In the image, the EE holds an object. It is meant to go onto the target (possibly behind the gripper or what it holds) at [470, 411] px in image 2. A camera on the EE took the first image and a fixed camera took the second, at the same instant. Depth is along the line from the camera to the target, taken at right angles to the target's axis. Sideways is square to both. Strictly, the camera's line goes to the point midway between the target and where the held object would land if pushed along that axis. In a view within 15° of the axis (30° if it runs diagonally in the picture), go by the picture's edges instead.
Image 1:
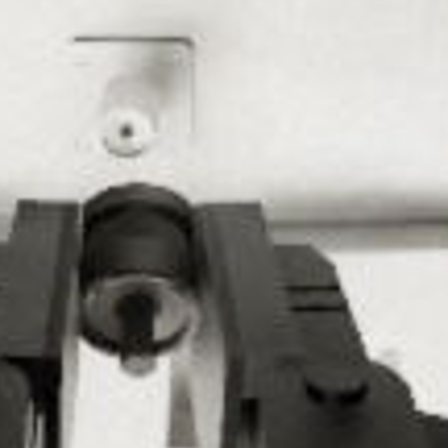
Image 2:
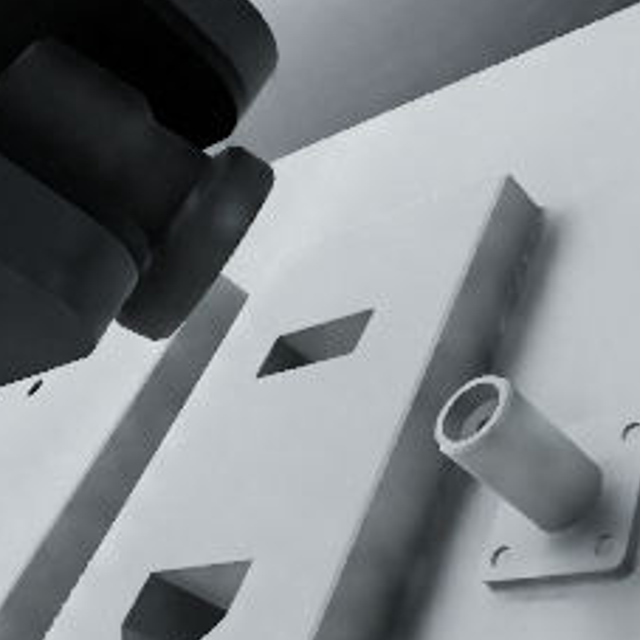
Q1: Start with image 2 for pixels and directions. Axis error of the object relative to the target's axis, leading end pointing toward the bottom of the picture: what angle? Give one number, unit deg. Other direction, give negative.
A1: -11
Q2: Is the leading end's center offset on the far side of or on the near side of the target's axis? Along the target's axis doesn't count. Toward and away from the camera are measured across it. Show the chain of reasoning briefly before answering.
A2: Image 2: leading end at (219, 255), target at (470, 411)
Image 1: leading end at (136, 229), target at (126, 137)
Let g be the gap along the axis, d the offset away from image 2's camera, and s the offset downward in image 2
s ≈ 3.1 mm
In image 2 it looks 20.3 mm out along the axis: 0.83 g + 0.55 d - 0.01 s = 20.3
In image 1 it looks 10.5 mm out along the axis: 0.34 g + 0.8 d + 0.49 s = 10.5
Solving: g = 23.7 mm, d = 1.1 mm
So: Far side
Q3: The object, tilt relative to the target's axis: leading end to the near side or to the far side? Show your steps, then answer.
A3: If it were straight, the object would be seen about 73° from end-on
It's seen about 85° from end-on
Its back end leans 85 - 73 = 12° to the far side, so its leading end points to the near side
So: Near side
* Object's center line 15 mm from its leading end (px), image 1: (137, 320)
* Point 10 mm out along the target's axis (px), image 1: (123, 164)
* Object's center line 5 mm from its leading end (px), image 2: (147, 214)
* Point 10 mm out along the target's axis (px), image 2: (391, 343)
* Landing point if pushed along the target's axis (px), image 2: (441, 434)
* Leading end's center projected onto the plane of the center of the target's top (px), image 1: (140, 156)
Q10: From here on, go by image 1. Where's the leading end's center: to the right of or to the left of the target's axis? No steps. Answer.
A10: Right
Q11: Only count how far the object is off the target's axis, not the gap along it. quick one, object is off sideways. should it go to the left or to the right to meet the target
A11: to the left
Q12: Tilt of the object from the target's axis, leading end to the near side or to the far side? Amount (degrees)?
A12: 16° to the near side
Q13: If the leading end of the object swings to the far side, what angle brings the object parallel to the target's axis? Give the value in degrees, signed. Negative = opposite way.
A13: 16
